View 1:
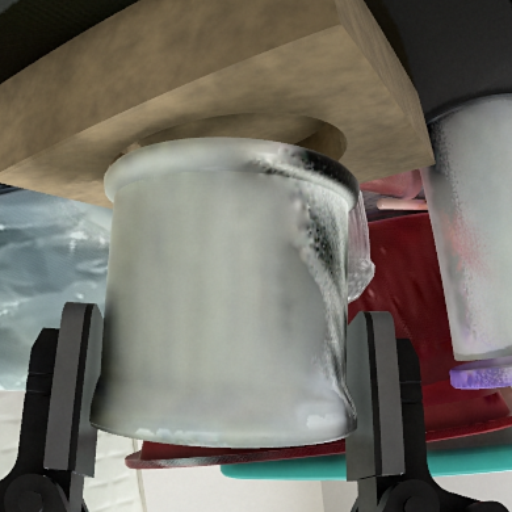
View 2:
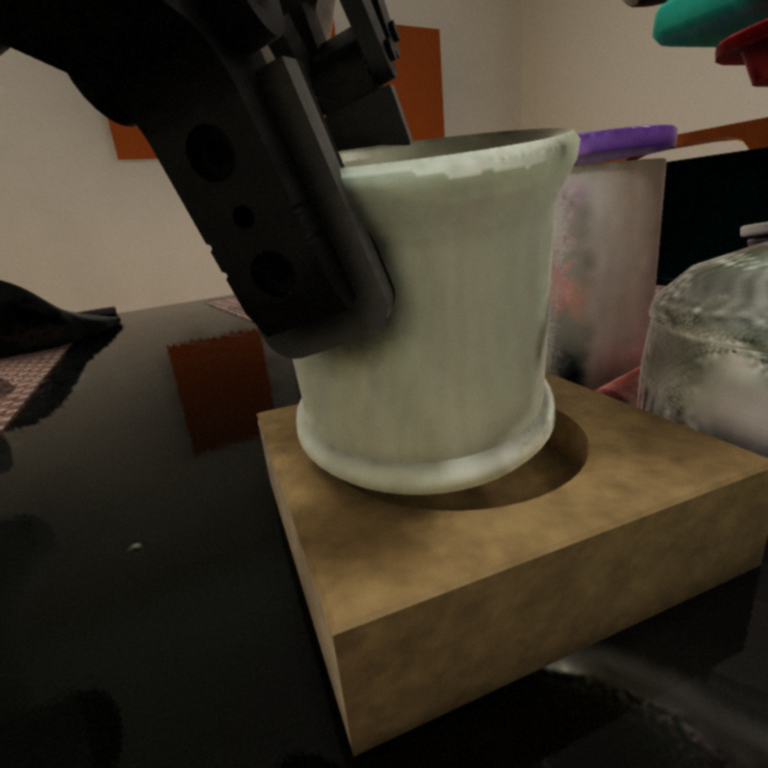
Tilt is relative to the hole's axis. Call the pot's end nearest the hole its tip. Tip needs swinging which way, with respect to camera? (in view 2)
Toward the camera.

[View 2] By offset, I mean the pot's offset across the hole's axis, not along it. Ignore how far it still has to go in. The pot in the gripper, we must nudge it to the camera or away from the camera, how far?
To the camera, 0.6 mm.

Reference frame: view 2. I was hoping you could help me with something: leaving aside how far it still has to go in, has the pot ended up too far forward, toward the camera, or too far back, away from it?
back

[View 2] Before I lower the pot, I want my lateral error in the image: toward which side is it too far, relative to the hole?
The left.

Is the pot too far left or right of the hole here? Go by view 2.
left

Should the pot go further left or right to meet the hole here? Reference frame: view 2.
right
